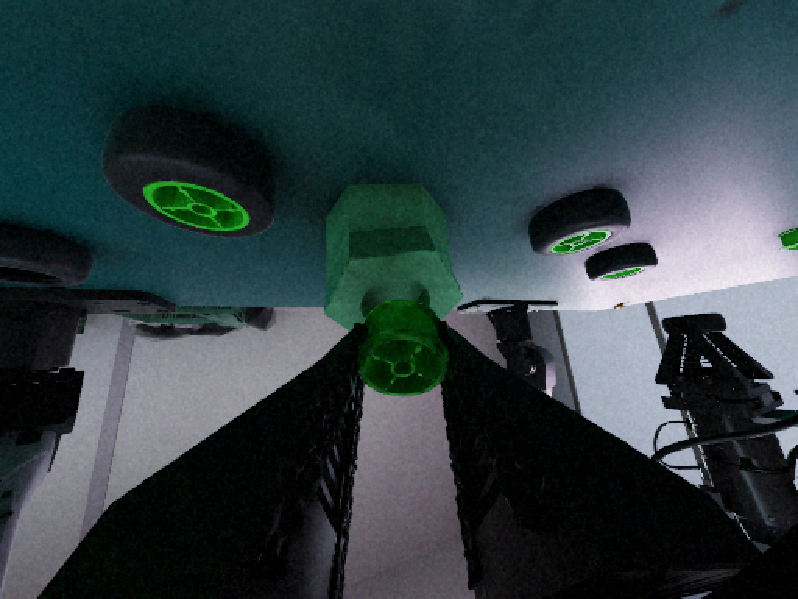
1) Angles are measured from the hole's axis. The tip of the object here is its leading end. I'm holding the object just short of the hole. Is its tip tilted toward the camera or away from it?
Away from the camera.
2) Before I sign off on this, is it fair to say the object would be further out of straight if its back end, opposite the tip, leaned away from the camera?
No
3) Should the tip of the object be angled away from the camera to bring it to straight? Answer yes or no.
no
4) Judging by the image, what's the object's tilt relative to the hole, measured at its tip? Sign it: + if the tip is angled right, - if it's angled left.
6.2°
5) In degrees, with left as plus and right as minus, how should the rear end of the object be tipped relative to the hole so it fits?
-6.2°
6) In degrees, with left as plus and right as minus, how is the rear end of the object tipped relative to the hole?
+6.2°
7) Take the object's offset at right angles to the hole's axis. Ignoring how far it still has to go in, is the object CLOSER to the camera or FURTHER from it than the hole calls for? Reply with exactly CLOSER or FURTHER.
CLOSER
